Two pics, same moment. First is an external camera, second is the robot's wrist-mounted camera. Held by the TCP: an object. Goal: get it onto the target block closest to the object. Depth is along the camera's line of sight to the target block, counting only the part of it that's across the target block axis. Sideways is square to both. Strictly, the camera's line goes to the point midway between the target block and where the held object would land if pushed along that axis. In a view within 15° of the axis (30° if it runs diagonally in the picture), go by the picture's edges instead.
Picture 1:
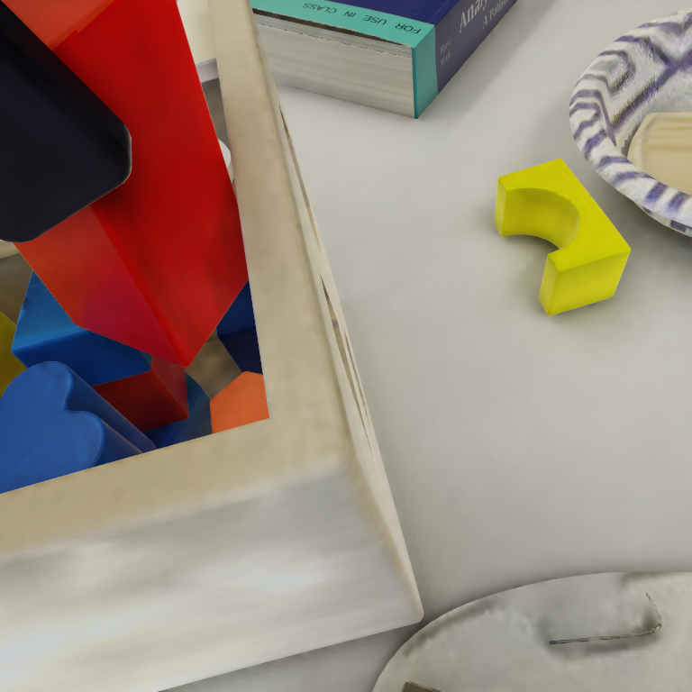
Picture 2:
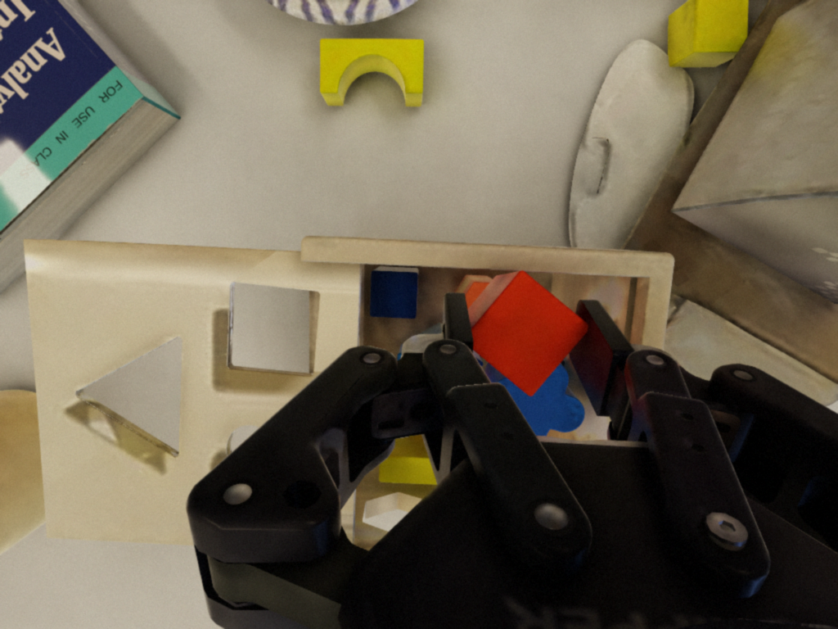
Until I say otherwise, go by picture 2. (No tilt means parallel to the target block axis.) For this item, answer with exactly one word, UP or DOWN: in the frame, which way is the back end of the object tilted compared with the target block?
UP

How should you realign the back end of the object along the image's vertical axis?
Tilt it down
